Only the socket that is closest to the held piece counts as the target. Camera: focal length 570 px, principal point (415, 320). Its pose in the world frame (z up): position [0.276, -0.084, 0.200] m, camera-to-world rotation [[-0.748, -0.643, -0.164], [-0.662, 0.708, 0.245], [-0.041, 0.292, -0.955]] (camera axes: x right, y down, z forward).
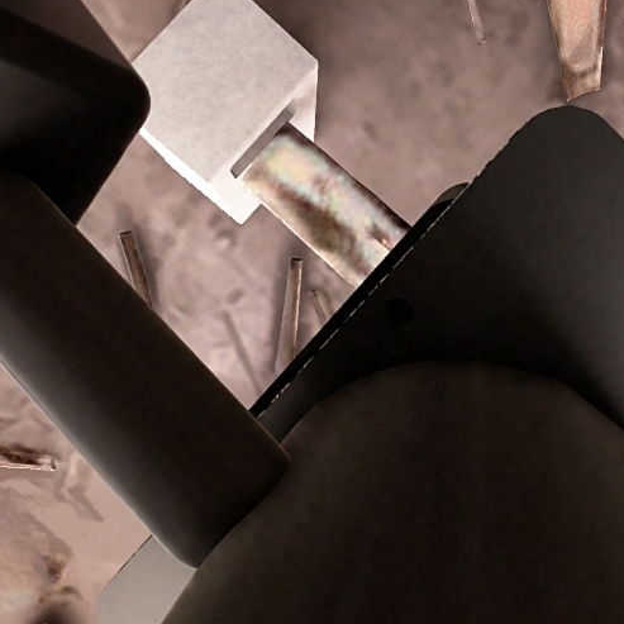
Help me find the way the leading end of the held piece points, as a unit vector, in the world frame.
[1.00, 0.02, -0.07]

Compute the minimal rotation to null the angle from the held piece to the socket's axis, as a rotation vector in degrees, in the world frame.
[0, -4, -1]

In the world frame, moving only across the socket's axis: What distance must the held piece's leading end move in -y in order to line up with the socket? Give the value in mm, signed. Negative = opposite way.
2.9

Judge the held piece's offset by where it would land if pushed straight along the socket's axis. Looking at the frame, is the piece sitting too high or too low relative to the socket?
Too low

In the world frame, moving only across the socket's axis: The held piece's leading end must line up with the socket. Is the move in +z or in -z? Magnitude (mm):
-z, 0.8 mm

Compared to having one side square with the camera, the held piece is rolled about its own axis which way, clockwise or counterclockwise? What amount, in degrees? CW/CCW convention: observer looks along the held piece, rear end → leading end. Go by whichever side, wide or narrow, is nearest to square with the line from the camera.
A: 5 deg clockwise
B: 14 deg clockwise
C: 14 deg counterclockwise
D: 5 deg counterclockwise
A

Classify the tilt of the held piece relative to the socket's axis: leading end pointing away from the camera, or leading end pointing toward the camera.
away

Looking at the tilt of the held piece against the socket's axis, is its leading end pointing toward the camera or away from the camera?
away

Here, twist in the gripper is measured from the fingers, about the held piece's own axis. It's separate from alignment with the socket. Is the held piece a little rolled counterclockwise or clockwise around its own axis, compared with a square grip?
clockwise

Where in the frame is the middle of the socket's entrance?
(265, 139)

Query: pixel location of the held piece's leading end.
(263, 151)

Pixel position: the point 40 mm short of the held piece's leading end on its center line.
(372, 246)

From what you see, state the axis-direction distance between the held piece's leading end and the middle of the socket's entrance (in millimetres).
1.9 mm

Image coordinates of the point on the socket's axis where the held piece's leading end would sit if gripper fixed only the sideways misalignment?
(270, 143)

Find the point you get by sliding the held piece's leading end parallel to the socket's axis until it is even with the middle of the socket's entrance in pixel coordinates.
(258, 147)
